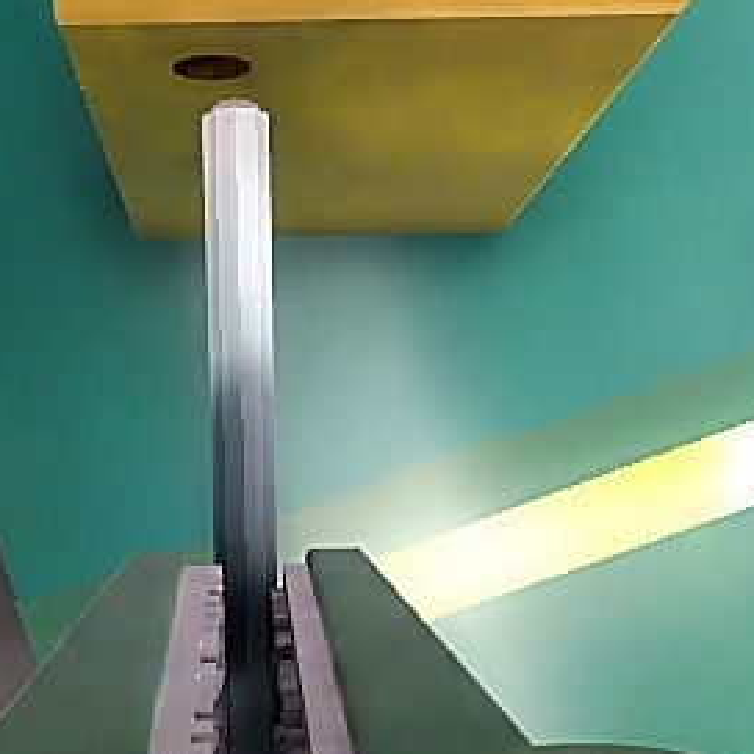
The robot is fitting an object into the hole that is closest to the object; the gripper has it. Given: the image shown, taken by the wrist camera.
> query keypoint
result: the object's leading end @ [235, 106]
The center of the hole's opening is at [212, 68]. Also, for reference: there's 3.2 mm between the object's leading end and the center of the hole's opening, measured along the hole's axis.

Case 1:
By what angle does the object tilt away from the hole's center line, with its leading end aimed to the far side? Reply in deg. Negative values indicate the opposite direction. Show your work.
If it were straight, the object would be seen about 75° from end-on
It's seen about 70° from end-on
Its back end leans 75 - 70 = 5° to the near side, so its leading end points to the far side
Answer: 5

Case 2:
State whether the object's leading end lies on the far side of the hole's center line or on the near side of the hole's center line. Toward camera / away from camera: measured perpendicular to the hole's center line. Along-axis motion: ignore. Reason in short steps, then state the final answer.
Leading end at [235, 106], hole at [212, 68]
Gap along the axis ≈ 3.2 mm
Pushed straight in, it lands at [234, 60]
Its miss has a component of 7.2 px to the near side
Scale that way ≈ 4.03 px/mm
Offset = 7.2 / 4.03 = 1.8 mm
Answer: near side

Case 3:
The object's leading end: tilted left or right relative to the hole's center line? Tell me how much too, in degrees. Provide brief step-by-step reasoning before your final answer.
Leading end at [235, 106]
50 mm back along its center line: [249, 737]
If it were straight, that would be at [248, 732]
The difference has a component of 1.4 px right
At about 11.25 px/mm, that's 1.4 / 11.25 = 0.1 mm
Its back end leans asin(0.1 / 50) = 0° that way
Answer: 0°
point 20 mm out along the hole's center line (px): [218, 336]
